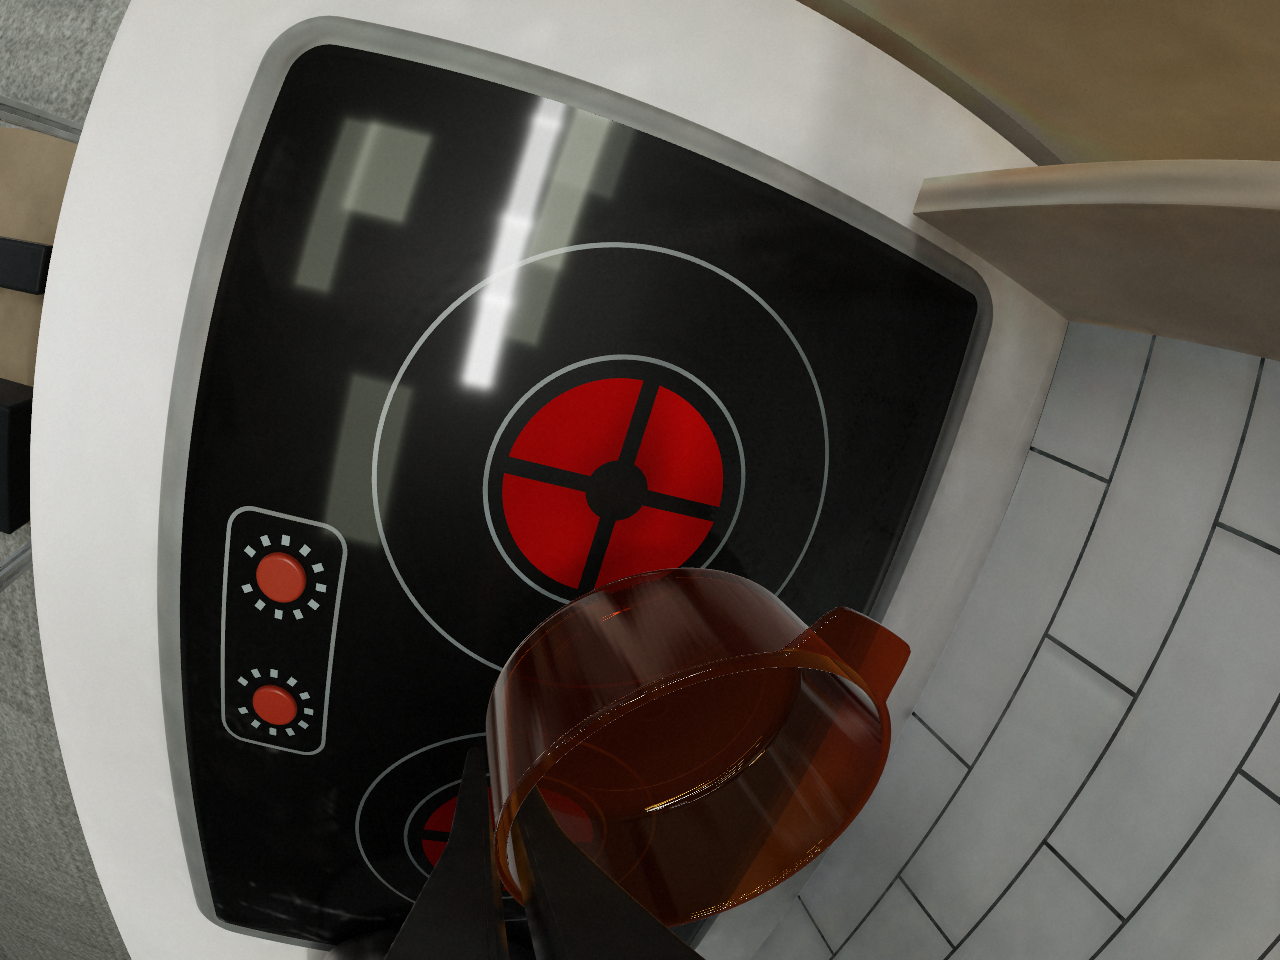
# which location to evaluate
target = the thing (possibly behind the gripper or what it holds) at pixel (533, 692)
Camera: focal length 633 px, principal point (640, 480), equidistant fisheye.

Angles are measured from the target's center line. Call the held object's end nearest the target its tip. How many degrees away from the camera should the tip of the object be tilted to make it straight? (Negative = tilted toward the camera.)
5°
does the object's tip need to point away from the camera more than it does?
yes
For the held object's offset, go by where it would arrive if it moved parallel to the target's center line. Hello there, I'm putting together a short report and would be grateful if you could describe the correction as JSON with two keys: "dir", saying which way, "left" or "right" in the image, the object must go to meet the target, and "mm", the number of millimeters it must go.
{"dir": "left", "mm": 26.5}
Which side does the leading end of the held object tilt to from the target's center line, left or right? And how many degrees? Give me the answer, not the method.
left, 1 deg
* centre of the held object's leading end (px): (651, 705)
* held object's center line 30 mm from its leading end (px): (695, 795)
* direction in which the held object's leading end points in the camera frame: [-0.29, -0.36, 0.89]
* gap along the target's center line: 12.5 mm
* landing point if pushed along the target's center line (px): (638, 677)
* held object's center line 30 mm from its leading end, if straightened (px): (691, 789)
